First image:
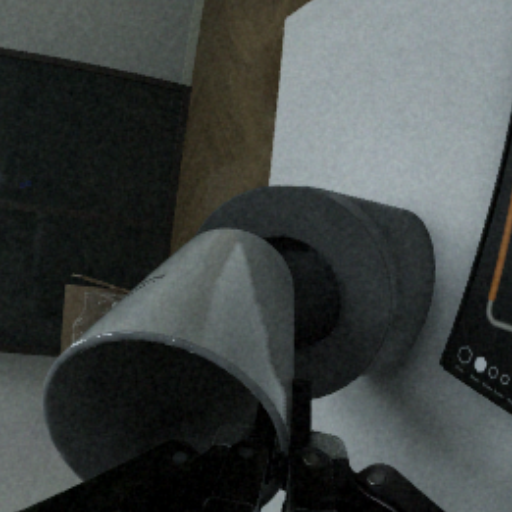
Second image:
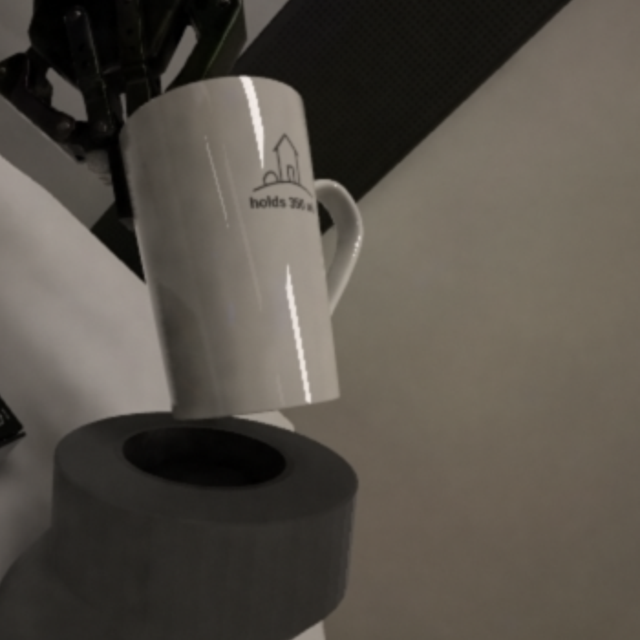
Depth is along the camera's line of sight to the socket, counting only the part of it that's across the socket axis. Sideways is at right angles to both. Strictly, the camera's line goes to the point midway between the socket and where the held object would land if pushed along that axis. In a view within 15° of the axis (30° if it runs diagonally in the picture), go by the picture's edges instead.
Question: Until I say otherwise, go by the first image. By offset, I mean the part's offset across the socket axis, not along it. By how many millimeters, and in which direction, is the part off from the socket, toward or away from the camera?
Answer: 12.6 mm away from the camera

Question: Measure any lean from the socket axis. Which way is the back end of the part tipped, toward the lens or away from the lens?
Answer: Toward the lens

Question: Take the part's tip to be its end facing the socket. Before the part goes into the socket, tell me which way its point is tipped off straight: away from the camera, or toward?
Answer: Away

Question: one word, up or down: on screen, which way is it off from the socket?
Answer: up

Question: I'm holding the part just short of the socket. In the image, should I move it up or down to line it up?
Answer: down

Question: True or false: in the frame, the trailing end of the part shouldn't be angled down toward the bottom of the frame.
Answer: True

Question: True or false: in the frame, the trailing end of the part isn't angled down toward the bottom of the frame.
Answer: False

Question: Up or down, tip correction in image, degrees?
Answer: Down 16.9°
